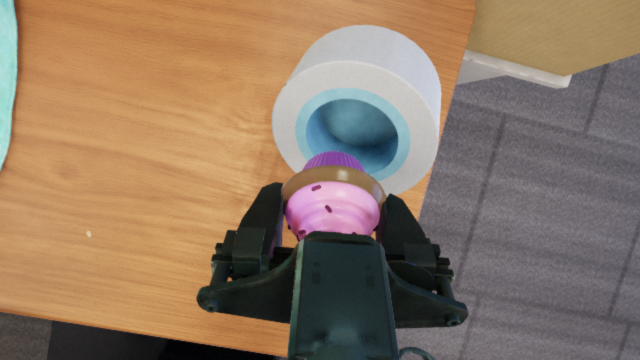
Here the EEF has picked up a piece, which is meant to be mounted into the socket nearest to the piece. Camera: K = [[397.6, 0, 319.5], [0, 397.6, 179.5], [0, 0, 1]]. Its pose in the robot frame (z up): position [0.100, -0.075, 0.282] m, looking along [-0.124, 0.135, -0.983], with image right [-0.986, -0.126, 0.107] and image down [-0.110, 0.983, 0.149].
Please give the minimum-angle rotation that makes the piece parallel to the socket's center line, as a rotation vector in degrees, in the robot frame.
[1, 10, -8]
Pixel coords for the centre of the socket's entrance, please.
[350, 140]
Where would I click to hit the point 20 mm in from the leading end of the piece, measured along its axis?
[332, 199]
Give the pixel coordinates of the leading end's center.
[333, 171]
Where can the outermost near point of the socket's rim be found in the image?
[364, 101]
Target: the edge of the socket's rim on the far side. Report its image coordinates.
[339, 173]
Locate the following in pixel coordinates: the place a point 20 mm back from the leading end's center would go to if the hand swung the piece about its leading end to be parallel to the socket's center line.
[324, 196]
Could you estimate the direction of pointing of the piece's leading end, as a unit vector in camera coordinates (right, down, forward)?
[0.04, -0.72, 0.70]
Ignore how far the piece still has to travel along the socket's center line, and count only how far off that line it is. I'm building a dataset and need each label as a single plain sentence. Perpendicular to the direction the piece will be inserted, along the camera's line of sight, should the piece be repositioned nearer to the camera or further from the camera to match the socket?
It should be repositioned nearer to the camera.
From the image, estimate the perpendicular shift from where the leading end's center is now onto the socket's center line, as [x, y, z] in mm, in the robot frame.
[-3.7, -3.4, 3.8]
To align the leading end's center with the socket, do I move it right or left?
right
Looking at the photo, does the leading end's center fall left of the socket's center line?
yes
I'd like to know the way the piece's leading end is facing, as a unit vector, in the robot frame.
[-0.05, -0.62, -0.79]
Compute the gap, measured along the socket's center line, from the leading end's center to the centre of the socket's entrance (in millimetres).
23.0
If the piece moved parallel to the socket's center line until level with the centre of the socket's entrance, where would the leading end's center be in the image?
[342, 145]
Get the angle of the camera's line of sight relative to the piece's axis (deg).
45
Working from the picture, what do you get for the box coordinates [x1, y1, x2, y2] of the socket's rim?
[306, 98, 398, 175]
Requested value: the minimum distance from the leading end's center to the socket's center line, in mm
6.3
